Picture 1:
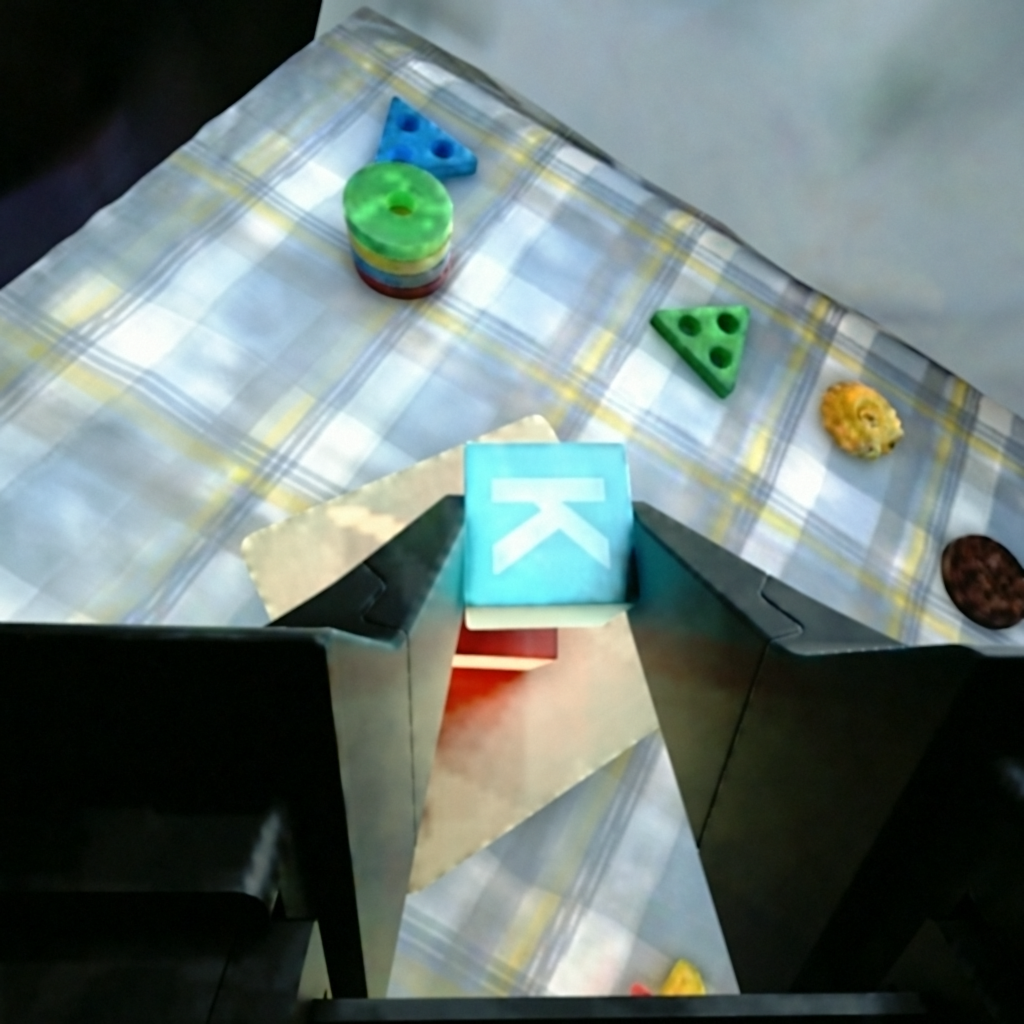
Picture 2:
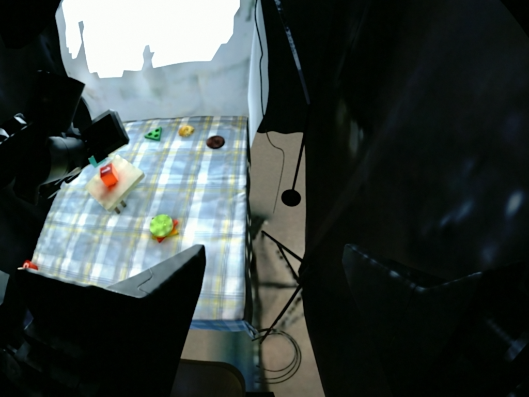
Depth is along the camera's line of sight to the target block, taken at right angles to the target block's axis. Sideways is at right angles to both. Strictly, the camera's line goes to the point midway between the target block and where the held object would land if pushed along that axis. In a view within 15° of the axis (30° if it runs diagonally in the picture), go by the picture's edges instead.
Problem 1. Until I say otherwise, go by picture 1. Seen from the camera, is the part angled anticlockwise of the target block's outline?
Yes
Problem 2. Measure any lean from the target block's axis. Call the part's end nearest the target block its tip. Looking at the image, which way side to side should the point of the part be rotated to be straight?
Left
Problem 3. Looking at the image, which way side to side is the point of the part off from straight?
Right
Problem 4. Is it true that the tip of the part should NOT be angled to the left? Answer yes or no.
no
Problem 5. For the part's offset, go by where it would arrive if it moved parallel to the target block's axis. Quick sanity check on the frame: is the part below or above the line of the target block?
Above
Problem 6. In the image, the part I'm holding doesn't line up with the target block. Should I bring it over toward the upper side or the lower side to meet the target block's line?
lower
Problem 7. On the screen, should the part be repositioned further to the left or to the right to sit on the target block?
It should be repositioned further to the left.
